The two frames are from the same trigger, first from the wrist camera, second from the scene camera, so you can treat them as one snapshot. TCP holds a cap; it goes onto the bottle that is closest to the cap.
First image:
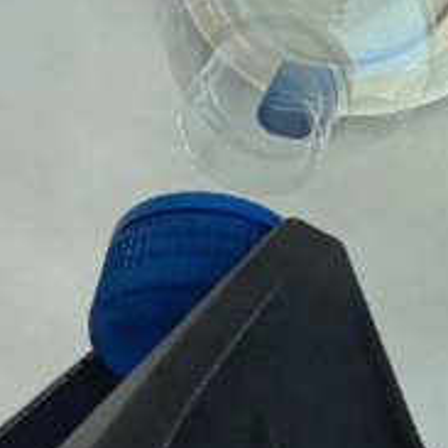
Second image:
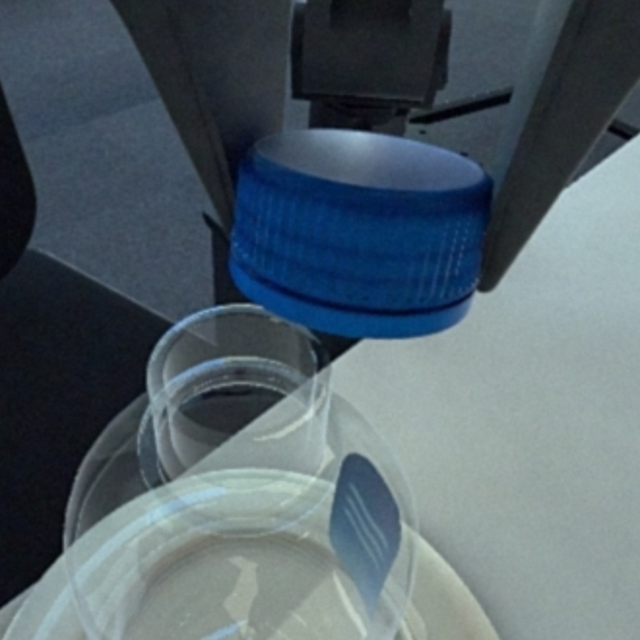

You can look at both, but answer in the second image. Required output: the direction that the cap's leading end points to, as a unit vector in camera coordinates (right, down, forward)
[-0.09, 0.91, 0.40]

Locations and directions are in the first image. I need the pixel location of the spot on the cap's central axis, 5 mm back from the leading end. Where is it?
x=204, y=282

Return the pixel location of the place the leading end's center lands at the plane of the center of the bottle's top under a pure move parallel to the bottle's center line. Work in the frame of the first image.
x=233, y=199

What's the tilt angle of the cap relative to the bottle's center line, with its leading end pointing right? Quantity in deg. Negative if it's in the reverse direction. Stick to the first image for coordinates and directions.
-15

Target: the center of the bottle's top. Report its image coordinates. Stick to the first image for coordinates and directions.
x=248, y=135

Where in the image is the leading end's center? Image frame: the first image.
x=208, y=254

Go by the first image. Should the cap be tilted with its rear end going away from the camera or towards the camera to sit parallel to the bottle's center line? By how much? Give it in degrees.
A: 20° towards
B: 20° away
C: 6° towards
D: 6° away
C

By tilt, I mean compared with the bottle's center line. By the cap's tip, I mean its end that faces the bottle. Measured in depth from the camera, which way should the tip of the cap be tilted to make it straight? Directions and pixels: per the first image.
Away from the camera

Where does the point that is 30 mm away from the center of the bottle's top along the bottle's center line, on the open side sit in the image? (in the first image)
x=184, y=263

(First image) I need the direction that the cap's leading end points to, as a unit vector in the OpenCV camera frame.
[0.08, -0.64, 0.77]

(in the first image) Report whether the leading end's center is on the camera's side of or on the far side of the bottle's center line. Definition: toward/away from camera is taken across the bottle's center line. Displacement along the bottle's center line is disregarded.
Far side

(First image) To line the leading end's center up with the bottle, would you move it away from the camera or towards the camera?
Towards

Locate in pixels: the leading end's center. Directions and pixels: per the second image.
x=348, y=276

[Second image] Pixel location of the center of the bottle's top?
x=239, y=367

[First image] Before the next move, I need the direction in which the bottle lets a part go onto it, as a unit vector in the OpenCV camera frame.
[0.29, -0.46, 0.84]

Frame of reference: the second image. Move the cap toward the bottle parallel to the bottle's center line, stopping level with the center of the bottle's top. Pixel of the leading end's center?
x=338, y=349

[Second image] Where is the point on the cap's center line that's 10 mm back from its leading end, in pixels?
x=360, y=206

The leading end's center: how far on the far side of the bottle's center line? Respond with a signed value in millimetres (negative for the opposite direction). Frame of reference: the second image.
5

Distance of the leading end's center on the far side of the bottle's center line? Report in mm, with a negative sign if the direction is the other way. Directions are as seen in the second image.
5
